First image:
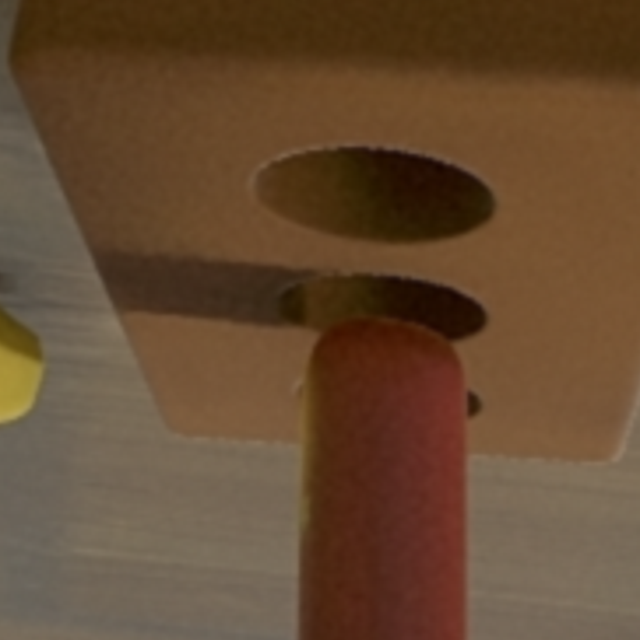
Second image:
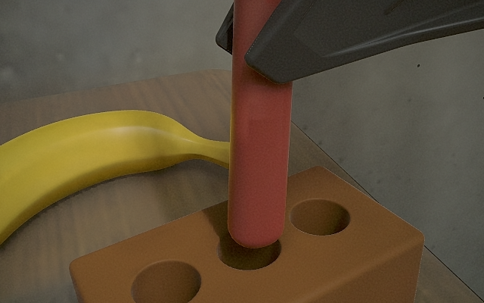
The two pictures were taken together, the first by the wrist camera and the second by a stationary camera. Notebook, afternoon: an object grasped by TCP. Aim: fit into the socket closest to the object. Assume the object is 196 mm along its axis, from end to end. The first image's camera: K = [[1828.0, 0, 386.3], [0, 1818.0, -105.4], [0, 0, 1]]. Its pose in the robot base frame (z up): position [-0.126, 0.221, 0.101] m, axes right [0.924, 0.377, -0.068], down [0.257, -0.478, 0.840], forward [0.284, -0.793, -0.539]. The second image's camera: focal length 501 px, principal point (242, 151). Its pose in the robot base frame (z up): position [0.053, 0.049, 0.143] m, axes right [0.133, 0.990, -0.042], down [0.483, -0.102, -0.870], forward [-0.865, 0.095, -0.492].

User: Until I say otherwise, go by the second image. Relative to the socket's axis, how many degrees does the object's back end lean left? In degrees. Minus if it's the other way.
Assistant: -2
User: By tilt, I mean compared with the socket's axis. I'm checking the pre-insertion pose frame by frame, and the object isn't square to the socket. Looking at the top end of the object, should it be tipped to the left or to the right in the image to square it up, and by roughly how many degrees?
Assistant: To the left, about 2°
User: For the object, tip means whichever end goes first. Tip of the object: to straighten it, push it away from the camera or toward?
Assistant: Away
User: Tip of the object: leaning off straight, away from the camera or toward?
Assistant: Toward
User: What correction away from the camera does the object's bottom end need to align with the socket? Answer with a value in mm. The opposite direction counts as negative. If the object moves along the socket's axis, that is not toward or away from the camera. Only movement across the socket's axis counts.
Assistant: -1
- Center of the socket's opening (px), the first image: (381, 312)
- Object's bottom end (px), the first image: (385, 328)
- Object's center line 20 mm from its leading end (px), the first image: (364, 542)
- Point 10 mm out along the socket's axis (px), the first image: (373, 415)
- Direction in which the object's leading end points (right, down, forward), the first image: [0.09, -0.80, 0.59]
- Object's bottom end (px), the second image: (255, 240)
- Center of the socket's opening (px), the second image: (248, 247)
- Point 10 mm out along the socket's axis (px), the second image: (247, 221)
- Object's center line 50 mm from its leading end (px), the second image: (257, 86)
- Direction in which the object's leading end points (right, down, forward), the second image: [0.00, 0.89, 0.45]
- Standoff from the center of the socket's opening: 2 mm
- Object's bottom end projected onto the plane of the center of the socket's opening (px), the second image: (255, 246)
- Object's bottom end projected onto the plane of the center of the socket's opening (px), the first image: (386, 304)
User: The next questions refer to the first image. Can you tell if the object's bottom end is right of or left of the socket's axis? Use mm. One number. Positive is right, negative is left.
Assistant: 0
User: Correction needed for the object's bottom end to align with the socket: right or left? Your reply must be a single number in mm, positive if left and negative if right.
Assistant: 0
